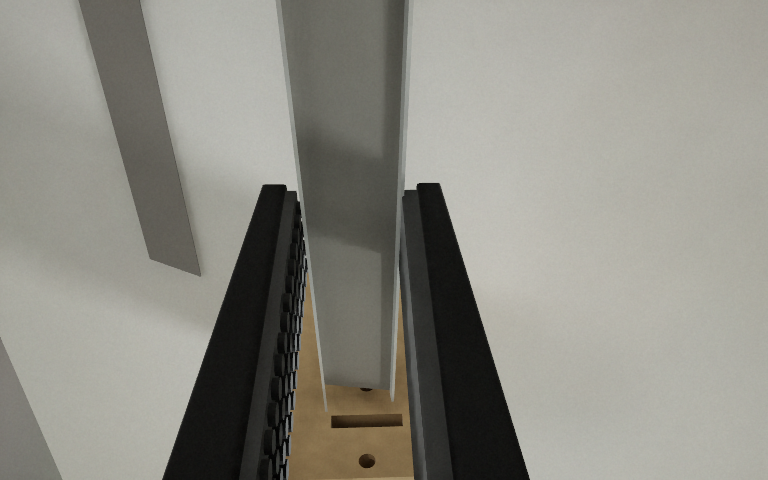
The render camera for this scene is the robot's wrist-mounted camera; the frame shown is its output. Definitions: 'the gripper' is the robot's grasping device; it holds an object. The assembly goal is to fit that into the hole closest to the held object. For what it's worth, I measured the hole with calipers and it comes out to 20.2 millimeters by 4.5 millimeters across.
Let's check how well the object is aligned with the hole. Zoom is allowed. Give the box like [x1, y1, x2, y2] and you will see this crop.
[160, 100, 540, 480]
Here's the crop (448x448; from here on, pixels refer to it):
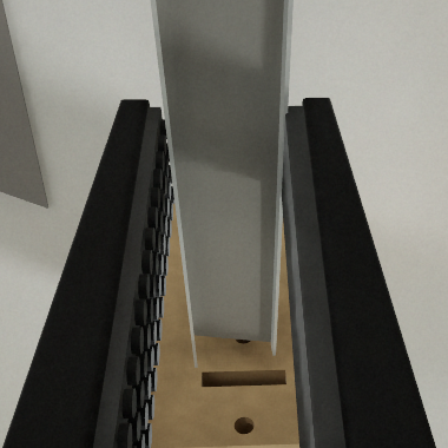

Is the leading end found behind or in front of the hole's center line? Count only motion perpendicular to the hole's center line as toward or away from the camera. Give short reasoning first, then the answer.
Leading end at (234, 354), hole at (243, 378)
Gap along the axis ≈ 4.8 mm
Pushed straight in, it lands at (235, 368)
Its miss has a component of 10.3 px away from the viewer
Scale that way ≈ 3.27 px/mm
Offset = 10.3 / 3.27 = 3.1 mm
Answer: behind

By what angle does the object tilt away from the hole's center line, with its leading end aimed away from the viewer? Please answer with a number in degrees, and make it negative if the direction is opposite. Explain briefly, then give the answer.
If it were straight, the object would be seen about 43° from end-on
It's seen about 29° from end-on
Its tail end leans 43 - 29 = 14° toward the viewer, so its leading end points away from the viewer
Answer: 14

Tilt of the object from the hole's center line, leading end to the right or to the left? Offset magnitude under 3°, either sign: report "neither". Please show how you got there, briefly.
Leading end at (234, 354)
50 mm back along its center line: (229, 221)
If it were straight, that would be at (226, 180)
The difference has a component of 1.7 px to the right
At about 5.16 px/mm, that's 1.7 / 5.16 = 0.3 mm
Its tail end leans asin(0.3 / 50) = 0° that way
Answer: neither

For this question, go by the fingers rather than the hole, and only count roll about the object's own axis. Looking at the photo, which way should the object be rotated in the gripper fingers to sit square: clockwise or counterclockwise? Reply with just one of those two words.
clockwise

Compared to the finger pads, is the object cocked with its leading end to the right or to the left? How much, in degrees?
0°

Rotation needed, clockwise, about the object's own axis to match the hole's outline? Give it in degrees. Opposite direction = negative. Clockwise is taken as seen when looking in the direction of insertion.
8

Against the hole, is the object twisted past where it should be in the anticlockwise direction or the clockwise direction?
anticlockwise

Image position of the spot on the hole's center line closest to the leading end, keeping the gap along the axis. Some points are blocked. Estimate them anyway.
(243, 364)
